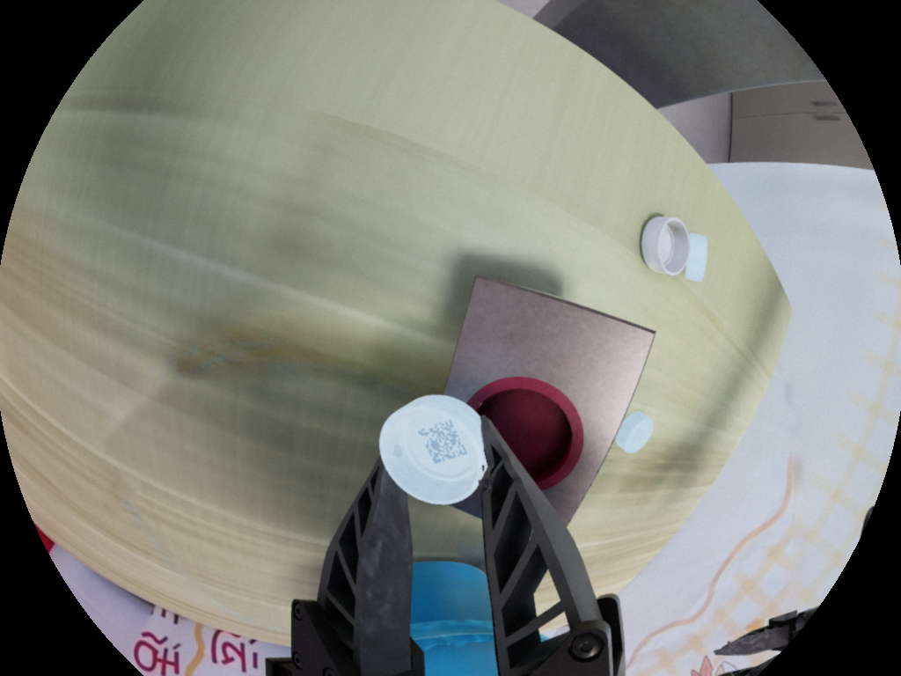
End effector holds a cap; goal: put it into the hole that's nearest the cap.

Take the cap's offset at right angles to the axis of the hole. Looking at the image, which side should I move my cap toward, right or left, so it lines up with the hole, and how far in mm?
Right, 22 mm
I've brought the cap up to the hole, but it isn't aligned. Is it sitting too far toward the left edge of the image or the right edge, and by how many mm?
The left edge, 22 mm
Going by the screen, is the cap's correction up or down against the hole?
The correction is down on the screen.
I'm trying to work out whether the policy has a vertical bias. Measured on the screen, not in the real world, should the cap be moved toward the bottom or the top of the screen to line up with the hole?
Bottom
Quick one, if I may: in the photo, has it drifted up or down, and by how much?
Up, 2 mm
